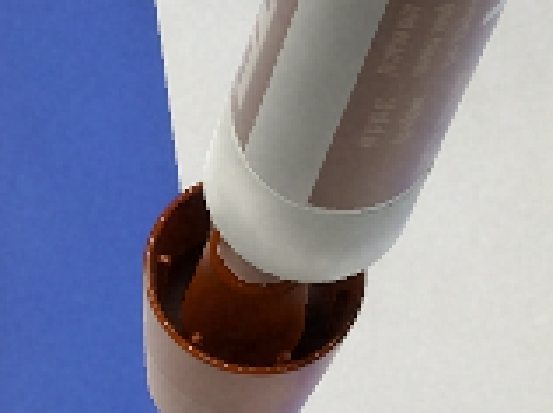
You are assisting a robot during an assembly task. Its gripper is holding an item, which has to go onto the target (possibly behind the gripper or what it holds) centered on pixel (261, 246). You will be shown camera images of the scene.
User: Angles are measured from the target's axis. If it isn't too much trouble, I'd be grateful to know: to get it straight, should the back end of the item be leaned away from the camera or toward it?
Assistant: Away

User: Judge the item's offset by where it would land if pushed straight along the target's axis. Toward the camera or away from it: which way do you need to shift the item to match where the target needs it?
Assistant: Toward

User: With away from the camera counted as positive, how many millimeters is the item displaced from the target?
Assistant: 5 mm

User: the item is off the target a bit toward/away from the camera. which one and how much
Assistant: away, 5 mm

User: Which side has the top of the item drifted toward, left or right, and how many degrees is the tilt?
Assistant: Right, 2°

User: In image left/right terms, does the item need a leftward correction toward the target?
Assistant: Yes

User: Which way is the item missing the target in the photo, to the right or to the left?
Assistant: It's missing it to the right.
